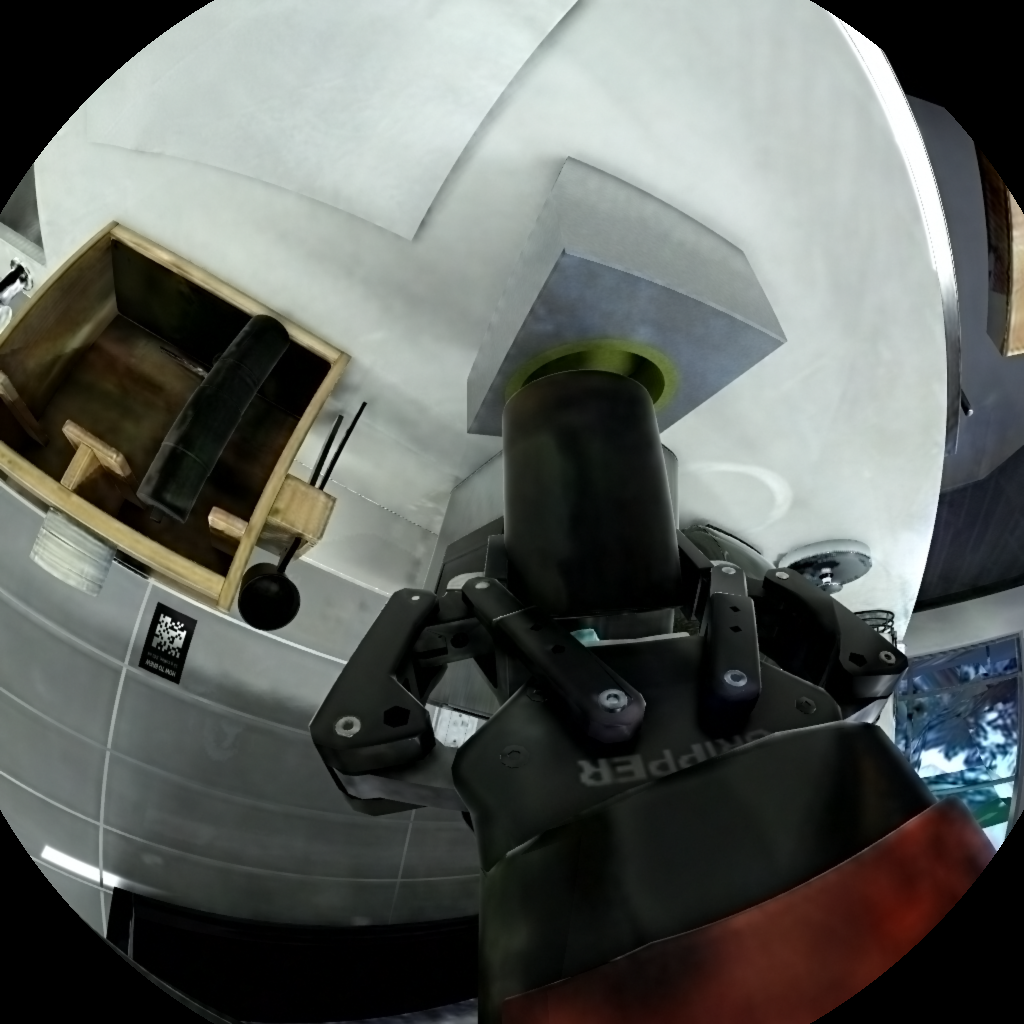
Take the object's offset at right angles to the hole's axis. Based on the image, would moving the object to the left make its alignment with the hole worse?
Yes
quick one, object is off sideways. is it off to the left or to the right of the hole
to the left
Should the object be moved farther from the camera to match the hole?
Yes
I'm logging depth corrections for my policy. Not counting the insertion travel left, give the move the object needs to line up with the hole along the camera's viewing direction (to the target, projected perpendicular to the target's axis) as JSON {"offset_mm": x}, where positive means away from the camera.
{"offset_mm": 3.9}
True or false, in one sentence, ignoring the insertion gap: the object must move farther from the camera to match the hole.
True, it must move farther from the camera.
